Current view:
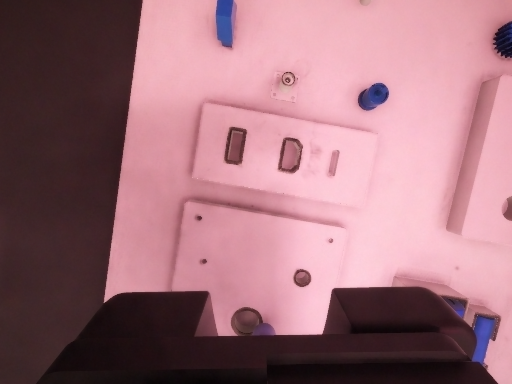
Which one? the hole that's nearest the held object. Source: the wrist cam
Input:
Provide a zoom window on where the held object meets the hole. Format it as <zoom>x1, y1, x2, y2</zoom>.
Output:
<zoom>230, 270, 330, 370</zoom>
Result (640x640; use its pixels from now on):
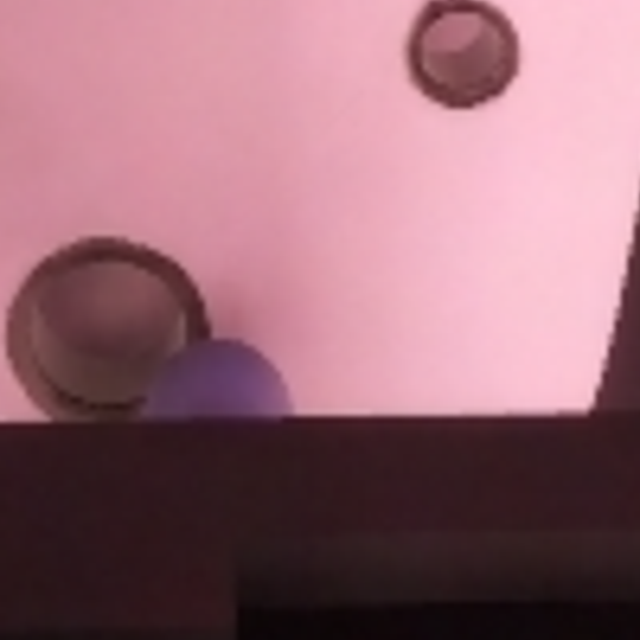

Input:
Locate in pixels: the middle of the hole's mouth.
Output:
(108, 335)

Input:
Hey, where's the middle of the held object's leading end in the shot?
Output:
(218, 421)

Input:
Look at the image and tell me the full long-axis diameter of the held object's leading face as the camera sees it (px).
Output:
170

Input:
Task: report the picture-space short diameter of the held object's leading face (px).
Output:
151

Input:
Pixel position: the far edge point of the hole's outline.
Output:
(109, 409)

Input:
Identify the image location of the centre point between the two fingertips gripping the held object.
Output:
(214, 485)

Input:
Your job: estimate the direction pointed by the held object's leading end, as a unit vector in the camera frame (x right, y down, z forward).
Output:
[0.01, 0.27, 0.96]

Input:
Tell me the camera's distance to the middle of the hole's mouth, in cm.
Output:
19.9 cm

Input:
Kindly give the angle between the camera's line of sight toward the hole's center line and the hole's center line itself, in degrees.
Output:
32

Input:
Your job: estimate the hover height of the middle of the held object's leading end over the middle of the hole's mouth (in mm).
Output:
6.7

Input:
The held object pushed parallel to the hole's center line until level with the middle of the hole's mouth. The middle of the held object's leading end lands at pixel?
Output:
(216, 380)

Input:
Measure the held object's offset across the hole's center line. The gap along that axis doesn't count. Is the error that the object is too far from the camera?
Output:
Yes

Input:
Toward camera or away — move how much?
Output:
5.4 mm toward the camera.

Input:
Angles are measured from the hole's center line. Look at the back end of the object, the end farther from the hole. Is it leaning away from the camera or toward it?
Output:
Toward it

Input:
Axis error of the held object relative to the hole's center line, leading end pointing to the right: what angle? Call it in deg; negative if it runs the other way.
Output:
+1

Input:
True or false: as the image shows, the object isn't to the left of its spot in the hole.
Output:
True

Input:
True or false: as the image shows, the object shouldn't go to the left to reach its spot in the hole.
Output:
False
